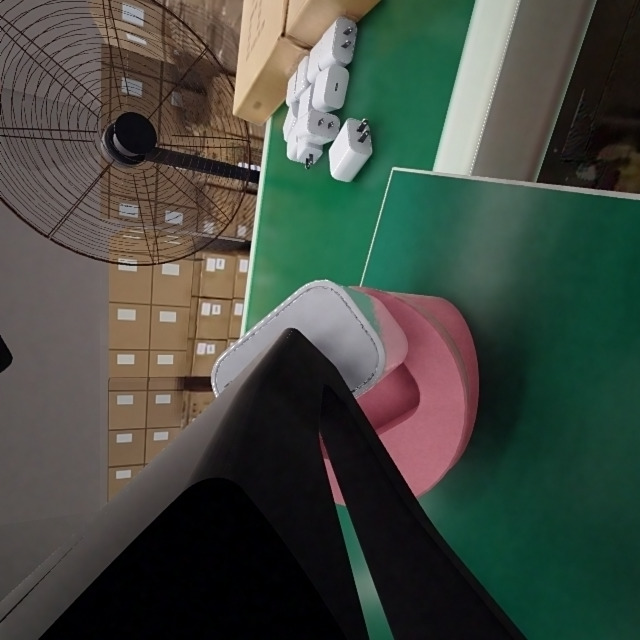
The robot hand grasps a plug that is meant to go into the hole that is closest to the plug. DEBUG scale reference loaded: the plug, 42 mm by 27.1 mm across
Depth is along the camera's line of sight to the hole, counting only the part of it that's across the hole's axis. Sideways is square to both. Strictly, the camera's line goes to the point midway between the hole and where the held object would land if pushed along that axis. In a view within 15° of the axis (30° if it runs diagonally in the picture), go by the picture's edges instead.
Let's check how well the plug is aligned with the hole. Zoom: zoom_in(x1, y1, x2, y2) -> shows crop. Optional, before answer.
zoom_in(240, 230, 570, 560)
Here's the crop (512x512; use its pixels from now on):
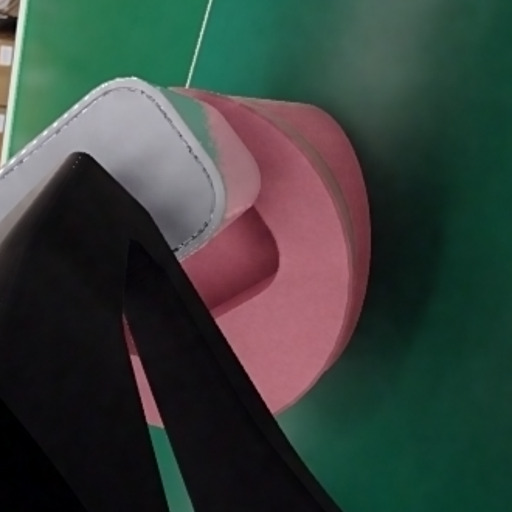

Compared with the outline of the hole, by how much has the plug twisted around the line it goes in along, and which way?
Anticlockwise, 2°.

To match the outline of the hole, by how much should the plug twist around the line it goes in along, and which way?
Clockwise, 2°.

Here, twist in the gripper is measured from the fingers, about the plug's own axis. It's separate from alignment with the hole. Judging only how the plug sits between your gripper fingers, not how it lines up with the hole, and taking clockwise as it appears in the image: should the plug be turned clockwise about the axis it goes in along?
Yes

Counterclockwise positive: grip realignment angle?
-3°

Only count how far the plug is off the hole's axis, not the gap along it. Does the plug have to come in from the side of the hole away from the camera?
No

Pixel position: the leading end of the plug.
(160, 192)

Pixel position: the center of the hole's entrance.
(165, 259)

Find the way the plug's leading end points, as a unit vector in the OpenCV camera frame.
[0.35, 0.01, 0.94]

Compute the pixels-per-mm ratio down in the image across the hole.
4.5

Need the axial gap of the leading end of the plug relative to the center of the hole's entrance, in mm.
3.5 mm

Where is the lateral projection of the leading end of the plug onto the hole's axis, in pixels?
(160, 263)

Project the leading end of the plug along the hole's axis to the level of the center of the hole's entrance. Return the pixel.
(165, 190)
